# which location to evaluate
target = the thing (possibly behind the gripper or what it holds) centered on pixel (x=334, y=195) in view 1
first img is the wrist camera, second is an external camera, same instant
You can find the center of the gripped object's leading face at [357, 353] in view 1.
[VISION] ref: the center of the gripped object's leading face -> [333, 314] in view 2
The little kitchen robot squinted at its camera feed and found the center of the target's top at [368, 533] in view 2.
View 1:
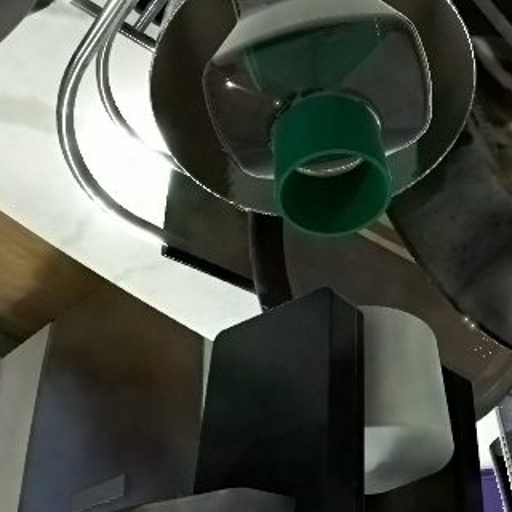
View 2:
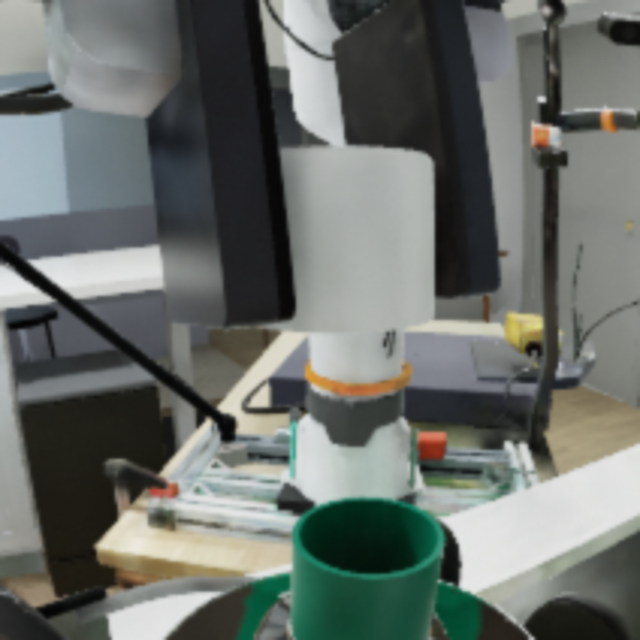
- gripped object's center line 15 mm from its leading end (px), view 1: [365, 444]
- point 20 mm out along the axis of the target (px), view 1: [347, 286]
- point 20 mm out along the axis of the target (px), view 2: [375, 388]
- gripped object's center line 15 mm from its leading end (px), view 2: [330, 182]
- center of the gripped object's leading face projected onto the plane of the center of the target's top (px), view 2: [330, 530]
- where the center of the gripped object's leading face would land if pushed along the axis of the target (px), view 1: [336, 216]
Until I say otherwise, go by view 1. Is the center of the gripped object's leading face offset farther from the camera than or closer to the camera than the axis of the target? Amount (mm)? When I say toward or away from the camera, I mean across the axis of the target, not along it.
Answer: farther, 5.1 mm
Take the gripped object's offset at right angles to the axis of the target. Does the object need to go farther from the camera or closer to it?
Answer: Closer to the camera, by 5.1 mm.
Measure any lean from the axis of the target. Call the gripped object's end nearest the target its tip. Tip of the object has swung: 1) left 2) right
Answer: 2
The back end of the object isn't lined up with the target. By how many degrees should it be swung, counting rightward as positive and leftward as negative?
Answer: +2.5°
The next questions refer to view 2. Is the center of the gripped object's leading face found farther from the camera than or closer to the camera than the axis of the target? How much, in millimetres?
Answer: farther, 0.3 mm
